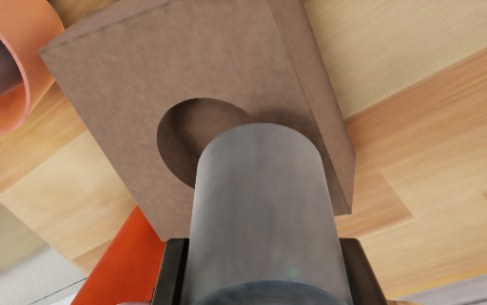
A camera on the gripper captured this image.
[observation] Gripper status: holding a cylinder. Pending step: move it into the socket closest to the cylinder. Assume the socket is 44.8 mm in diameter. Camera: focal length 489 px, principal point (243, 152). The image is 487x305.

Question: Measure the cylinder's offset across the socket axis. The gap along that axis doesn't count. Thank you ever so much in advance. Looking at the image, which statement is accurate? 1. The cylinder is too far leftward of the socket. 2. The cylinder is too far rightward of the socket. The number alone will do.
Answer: 2
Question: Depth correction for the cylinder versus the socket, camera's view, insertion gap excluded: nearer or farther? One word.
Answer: farther
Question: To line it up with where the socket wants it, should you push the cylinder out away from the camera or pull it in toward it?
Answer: Push out
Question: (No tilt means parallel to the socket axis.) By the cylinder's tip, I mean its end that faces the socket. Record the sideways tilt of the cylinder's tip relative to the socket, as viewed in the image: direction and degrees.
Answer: Left, 13°
